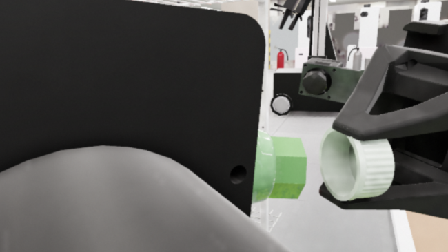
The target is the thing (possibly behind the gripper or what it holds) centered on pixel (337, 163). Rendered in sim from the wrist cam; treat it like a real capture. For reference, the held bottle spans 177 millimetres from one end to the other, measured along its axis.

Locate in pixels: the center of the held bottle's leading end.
x=294, y=167

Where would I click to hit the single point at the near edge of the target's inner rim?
x=357, y=161

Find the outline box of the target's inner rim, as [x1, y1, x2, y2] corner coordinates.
[321, 130, 357, 196]

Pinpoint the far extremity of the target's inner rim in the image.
x=321, y=164

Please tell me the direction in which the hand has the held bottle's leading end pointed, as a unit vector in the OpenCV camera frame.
[0.99, 0.05, 0.12]

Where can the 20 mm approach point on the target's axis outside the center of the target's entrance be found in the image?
x=294, y=167

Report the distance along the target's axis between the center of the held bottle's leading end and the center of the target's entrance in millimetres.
20 mm

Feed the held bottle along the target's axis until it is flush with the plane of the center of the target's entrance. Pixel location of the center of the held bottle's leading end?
x=337, y=163

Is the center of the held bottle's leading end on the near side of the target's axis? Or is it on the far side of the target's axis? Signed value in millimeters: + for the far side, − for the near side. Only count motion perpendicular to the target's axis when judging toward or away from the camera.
0

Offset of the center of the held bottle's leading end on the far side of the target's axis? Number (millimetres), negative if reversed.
0

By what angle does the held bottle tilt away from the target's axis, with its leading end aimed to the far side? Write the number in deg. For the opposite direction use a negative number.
-2

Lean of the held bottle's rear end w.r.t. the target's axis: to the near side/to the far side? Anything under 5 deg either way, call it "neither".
neither

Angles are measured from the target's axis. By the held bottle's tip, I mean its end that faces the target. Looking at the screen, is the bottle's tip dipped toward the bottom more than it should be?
Yes
